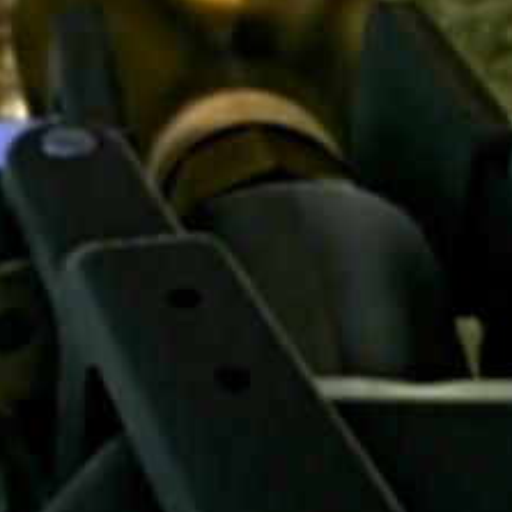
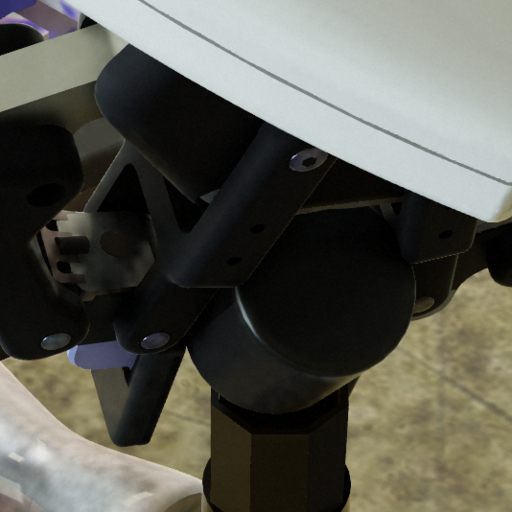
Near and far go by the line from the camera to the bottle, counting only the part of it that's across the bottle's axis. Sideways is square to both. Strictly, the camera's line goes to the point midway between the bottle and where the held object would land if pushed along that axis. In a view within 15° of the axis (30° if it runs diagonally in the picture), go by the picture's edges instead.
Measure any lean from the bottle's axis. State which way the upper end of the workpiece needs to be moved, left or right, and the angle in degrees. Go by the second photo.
Left, 17 degrees

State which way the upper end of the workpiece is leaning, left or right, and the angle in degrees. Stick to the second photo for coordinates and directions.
Right, 17 degrees

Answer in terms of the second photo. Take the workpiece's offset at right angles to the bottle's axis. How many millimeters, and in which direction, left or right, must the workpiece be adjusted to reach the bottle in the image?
2.5 mm, right

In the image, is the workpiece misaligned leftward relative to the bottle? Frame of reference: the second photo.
Yes

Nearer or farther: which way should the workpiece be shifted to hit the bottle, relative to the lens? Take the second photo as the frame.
Nearer

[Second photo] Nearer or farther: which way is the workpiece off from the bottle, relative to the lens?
Farther

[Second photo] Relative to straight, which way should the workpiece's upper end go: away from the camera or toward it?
Its upper end should go away from the camera.
